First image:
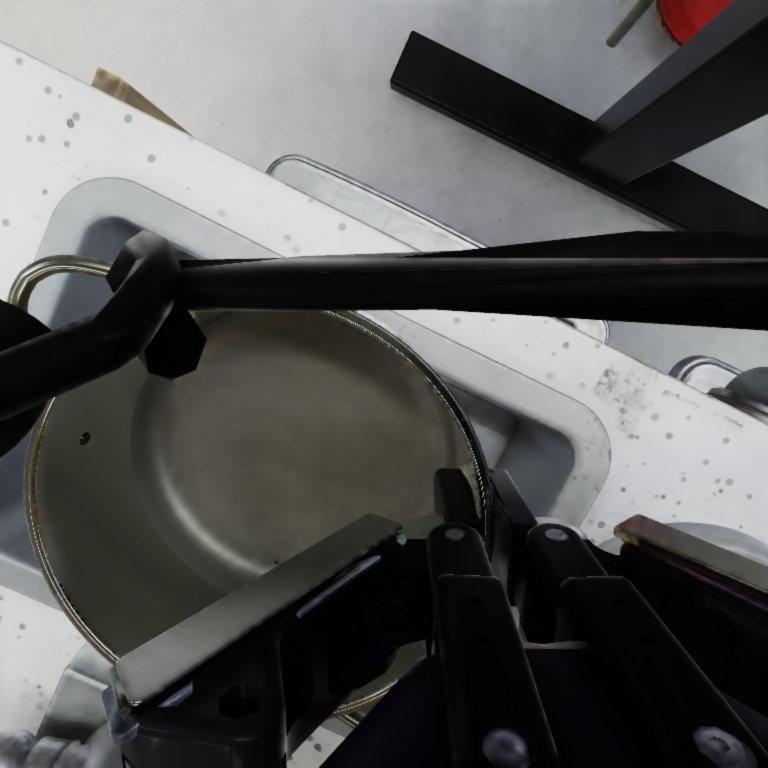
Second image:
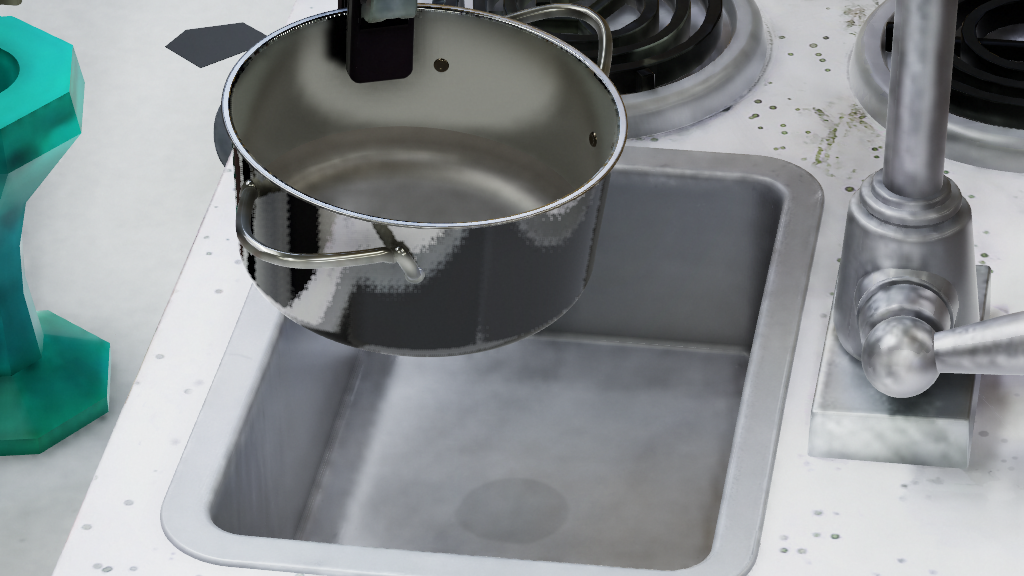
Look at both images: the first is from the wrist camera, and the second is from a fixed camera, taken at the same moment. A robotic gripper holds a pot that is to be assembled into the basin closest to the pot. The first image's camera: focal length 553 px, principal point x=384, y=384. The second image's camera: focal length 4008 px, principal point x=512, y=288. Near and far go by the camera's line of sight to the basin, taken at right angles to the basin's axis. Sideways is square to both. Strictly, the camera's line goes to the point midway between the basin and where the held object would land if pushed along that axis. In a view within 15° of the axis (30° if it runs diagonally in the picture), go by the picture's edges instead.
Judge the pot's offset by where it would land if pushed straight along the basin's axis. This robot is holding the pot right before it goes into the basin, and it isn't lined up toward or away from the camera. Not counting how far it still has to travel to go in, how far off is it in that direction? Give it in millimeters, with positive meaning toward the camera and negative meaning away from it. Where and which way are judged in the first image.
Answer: +32.8 mm

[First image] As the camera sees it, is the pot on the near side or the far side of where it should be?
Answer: the near side

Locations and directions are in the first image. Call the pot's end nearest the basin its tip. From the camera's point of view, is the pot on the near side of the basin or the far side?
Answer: The near side.

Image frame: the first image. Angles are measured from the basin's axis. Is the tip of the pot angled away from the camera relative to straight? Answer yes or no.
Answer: no

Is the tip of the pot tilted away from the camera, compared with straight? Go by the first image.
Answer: No

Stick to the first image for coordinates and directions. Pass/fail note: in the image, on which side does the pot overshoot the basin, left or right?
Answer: Right

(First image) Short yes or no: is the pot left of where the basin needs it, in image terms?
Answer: No
